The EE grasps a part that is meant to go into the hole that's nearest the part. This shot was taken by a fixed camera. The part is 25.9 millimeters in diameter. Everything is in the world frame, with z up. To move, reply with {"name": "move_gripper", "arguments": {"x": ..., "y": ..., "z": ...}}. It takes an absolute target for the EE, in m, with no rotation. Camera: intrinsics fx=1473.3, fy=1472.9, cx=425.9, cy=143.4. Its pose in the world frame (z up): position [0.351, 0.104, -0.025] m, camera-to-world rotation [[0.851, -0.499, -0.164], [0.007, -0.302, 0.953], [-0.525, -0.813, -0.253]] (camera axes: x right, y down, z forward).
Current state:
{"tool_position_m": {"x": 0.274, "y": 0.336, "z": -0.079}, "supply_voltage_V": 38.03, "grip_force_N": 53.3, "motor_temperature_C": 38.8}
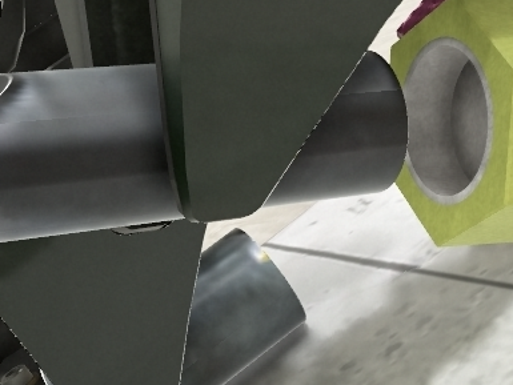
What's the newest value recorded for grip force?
53.3 N

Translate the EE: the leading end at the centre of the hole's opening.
{"name": "move_gripper", "arguments": {"x": 0.284, "y": 0.344, "z": -0.088}}
